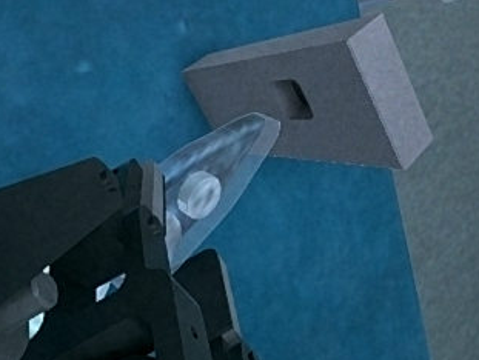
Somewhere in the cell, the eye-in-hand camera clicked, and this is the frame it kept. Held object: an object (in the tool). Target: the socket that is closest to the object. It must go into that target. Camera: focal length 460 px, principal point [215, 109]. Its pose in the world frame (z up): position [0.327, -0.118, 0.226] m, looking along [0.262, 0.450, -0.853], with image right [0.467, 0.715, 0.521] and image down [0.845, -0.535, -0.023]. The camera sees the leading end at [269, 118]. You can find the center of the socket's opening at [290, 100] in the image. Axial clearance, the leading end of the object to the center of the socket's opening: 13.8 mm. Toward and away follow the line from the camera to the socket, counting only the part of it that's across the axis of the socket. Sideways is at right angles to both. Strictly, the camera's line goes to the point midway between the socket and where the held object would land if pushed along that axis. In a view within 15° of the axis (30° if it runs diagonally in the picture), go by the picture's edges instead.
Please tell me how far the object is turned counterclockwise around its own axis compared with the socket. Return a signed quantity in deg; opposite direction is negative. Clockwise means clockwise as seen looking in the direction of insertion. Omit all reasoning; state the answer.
-25

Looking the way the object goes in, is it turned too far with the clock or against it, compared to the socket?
With it

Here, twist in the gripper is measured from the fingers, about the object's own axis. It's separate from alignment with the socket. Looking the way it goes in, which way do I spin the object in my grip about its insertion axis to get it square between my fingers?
Counterclockwise

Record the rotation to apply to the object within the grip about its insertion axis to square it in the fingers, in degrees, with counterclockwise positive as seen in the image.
+22°

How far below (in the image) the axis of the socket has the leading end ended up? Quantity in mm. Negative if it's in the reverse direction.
0.3

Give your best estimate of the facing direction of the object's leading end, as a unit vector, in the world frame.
[-0.06, 1.00, -0.03]

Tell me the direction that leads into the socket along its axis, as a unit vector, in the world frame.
[0.00, 1.00, 0.00]

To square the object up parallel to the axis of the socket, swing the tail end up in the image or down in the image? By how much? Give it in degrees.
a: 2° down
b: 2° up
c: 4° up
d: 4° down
c

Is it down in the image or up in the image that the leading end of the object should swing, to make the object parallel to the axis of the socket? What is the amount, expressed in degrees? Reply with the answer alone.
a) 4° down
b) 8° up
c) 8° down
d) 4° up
a

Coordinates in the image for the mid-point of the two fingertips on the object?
[163, 235]

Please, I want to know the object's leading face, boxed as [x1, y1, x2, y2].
[257, 110, 282, 126]

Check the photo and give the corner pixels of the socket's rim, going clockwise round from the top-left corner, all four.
[267, 81], [296, 78], [316, 119], [286, 119]

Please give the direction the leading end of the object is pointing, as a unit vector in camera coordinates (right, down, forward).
[0.67, -0.59, 0.46]

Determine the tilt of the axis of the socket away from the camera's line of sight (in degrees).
55°

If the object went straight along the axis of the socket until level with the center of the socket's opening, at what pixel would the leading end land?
[291, 100]

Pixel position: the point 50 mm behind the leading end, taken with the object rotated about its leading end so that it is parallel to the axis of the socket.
[176, 194]

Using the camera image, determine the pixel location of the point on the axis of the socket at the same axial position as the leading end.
[269, 118]
